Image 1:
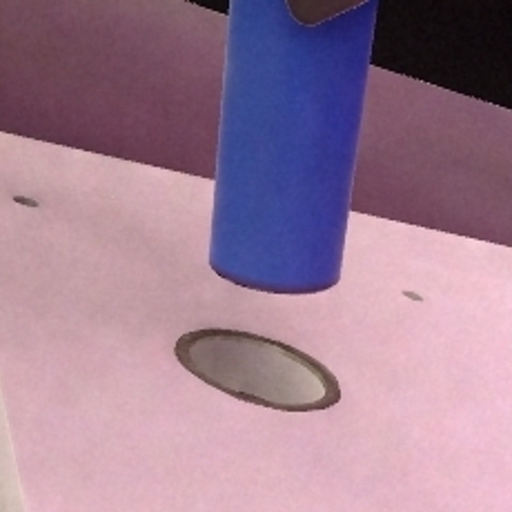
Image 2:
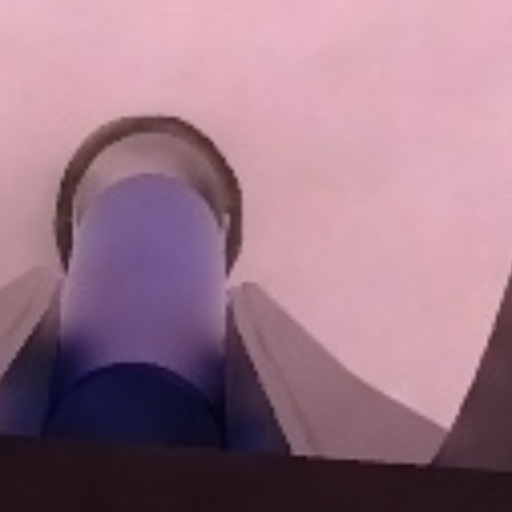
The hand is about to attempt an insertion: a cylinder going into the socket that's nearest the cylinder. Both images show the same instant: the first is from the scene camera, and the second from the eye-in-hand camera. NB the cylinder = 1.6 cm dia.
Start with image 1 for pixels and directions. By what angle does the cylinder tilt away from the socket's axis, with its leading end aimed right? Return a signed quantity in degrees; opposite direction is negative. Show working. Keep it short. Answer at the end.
Leading end at (274, 272)
20 mm back along its center line: (292, 102)
If it were straight, that would be at (323, 110)
The difference has a component of 31.1 px left
At about 8.96 px/mm, that's 31.1 / 8.96 = 3.5 mm
Its rear end leans asin(3.5 / 20) = 10° that way, so its leading end points right
Final answer: +10
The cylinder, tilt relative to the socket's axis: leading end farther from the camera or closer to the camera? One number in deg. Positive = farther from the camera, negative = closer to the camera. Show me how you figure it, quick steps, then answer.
If it were straight, the cylinder would be seen about 71° from end-on
It's seen about 71° from end-on
Its rear end leans 71 - 71 = 0°
Final answer: 0
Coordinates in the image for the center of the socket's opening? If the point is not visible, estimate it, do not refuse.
(259, 368)
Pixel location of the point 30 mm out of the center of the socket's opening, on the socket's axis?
(330, 137)
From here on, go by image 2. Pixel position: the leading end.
(148, 253)
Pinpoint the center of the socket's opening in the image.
(150, 219)
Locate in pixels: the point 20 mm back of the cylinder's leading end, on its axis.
(143, 328)
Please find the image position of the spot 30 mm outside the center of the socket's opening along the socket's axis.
(149, 262)
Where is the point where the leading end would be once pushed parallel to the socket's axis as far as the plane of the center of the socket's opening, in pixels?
(148, 235)
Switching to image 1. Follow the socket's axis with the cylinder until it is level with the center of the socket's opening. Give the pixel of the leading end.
(246, 364)
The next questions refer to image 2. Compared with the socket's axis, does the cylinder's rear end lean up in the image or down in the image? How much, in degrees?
10 degrees down
